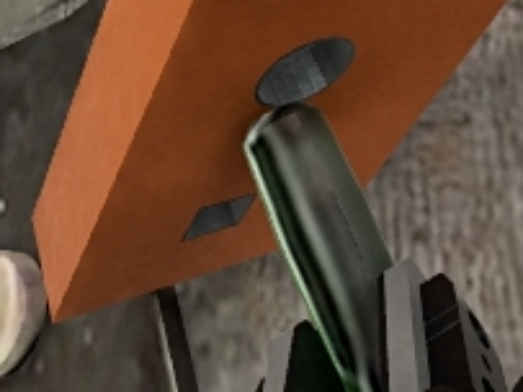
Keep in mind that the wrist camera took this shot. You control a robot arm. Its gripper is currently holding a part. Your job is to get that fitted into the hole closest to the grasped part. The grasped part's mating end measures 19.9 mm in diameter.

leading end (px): [276, 116]
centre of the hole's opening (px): [306, 73]
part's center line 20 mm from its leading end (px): [315, 203]
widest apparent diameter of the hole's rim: 104 px
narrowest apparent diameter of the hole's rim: 46 px
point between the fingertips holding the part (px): [371, 362]
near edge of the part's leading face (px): [271, 109]
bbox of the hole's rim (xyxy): [258, 39, 351, 104]
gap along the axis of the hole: 3.5 mm
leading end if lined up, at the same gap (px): [312, 86]
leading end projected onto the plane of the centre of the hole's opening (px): [270, 102]

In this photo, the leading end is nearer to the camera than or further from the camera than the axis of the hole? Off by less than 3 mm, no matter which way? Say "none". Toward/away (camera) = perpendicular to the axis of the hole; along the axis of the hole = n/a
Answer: further

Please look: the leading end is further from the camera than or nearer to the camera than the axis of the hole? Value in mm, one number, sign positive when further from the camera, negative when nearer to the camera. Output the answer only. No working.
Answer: 4.9

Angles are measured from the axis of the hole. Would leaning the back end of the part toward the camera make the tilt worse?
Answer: No

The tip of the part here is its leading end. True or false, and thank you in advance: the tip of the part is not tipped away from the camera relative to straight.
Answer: True
